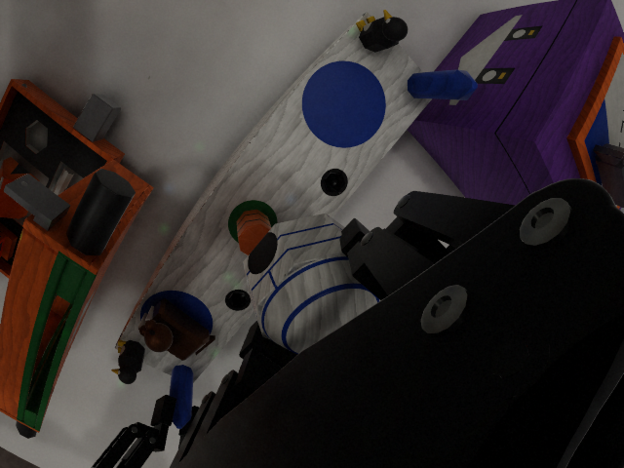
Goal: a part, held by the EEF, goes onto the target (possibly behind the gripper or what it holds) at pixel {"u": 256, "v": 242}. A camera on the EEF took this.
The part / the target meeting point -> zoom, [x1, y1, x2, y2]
[210, 170, 400, 360]
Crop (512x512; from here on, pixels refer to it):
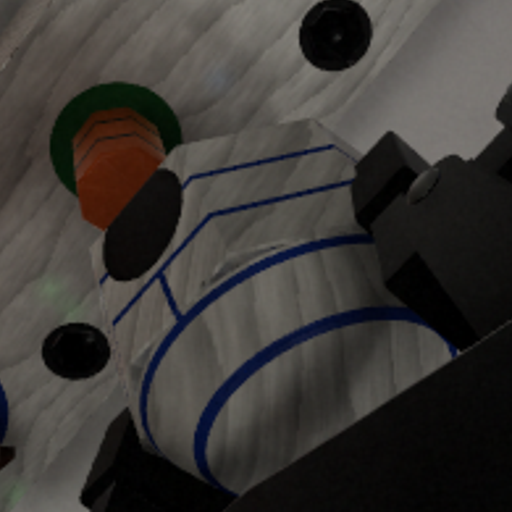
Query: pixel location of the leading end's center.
(249, 259)
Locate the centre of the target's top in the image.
(127, 194)
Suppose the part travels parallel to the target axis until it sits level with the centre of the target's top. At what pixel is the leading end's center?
(205, 165)
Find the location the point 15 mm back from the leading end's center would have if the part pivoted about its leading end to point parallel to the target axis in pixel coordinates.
(279, 324)
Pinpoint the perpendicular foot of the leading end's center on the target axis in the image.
(150, 297)
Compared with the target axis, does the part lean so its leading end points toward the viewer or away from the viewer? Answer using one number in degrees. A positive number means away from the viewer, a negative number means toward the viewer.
-13
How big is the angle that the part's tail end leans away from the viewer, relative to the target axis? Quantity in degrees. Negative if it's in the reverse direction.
13
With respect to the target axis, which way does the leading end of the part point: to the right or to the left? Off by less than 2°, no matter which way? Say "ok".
Left
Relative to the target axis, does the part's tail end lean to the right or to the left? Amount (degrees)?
4° right
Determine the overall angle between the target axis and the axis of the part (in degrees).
14
